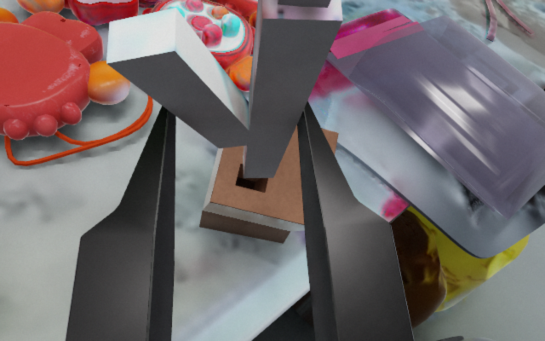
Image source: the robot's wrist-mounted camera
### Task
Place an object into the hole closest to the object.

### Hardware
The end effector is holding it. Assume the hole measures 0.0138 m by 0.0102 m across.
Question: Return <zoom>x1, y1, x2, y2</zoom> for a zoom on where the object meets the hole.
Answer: <zoom>200, 130, 320, 250</zoom>
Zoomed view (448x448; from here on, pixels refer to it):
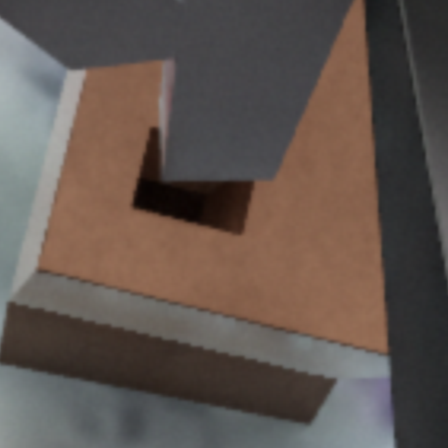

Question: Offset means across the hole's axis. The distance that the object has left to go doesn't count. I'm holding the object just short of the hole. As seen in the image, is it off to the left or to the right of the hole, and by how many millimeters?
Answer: To the left, 4.1 mm

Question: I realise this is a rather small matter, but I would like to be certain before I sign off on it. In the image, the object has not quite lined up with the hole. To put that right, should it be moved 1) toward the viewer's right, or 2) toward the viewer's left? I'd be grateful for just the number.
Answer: 1

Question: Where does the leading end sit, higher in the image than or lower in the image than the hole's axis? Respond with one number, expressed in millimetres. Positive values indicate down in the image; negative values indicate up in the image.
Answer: 1.1

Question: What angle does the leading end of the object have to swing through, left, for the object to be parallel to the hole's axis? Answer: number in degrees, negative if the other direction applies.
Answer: 7

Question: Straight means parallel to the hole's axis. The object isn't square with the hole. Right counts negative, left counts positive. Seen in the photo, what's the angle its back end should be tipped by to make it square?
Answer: -7°

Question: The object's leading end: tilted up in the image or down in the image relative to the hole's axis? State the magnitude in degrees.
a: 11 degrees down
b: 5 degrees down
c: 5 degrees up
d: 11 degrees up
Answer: b

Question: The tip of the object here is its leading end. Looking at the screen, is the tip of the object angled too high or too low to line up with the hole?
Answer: Too low

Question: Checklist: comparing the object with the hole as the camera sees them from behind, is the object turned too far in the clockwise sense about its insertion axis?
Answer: No

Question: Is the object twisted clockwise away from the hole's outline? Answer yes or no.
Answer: No

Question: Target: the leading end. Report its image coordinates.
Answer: (216, 141)

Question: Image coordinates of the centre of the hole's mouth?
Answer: (196, 181)

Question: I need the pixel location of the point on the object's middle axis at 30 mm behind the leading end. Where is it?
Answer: (249, 42)

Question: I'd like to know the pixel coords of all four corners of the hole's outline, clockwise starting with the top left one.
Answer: (150, 126), (260, 155), (242, 235), (131, 207)

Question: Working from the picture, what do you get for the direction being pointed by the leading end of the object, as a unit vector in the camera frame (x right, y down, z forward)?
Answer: [-0.12, 0.25, 0.96]

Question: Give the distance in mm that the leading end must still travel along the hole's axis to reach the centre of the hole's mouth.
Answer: Unclear when looking along the axis: roughly 21 to 39 mm. A side view would help.
